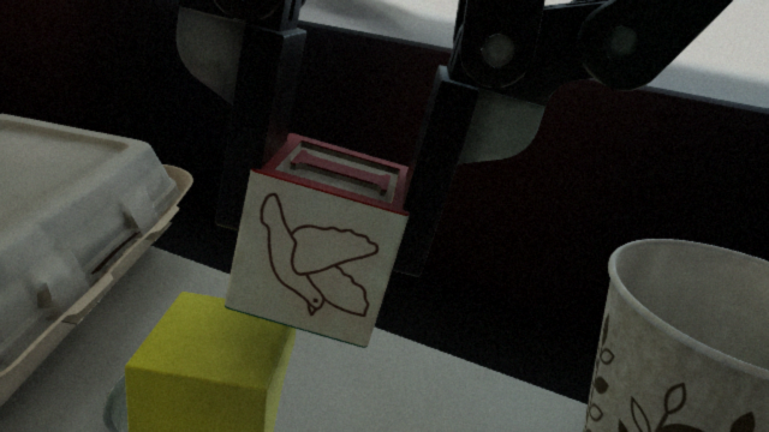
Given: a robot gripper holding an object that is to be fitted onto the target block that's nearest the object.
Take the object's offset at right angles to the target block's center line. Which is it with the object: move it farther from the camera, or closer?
Move it closer to the camera, 0.7 mm.
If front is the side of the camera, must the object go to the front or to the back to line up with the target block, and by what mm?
To the front, 0.7 mm.
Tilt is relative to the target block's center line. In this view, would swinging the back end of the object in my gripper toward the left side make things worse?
No
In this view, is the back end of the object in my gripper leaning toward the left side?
No
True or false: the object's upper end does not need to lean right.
true
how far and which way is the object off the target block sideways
19.3 mm right
